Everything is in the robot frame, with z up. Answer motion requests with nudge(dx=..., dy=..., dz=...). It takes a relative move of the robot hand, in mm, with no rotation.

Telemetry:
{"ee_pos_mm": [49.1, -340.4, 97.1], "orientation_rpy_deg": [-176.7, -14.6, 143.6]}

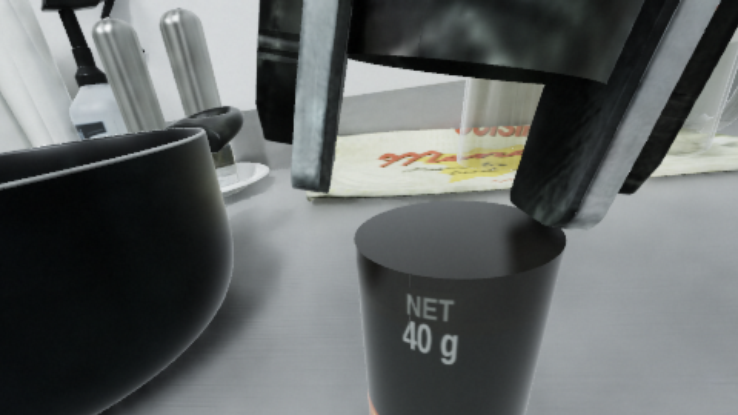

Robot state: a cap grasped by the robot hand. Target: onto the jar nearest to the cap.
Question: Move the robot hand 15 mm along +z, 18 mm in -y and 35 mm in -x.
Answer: nudge(dx=-35.0, dy=-18.0, dz=15.0)
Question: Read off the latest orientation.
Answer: [-176.7, -14.6, 143.6]
